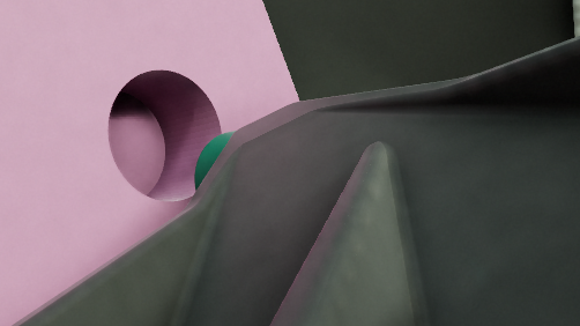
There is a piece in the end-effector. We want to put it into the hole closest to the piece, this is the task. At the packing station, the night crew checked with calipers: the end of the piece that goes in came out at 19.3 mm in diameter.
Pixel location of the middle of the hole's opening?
[169, 134]
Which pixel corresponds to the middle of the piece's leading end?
[233, 177]
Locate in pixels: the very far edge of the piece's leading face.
[269, 170]
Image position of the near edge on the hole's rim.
[109, 143]
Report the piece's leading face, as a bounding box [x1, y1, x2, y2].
[192, 131, 269, 225]
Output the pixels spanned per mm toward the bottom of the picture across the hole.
5.8
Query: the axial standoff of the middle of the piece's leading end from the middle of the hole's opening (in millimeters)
2.4 mm
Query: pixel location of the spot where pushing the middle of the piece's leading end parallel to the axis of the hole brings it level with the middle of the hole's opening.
[224, 179]
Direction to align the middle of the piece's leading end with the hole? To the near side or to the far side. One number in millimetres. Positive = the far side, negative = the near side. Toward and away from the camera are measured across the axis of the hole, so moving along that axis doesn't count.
-10.2
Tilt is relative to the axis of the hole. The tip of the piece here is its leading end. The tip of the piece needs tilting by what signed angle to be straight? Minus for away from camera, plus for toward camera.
+6°
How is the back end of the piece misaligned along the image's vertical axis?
Tilted down
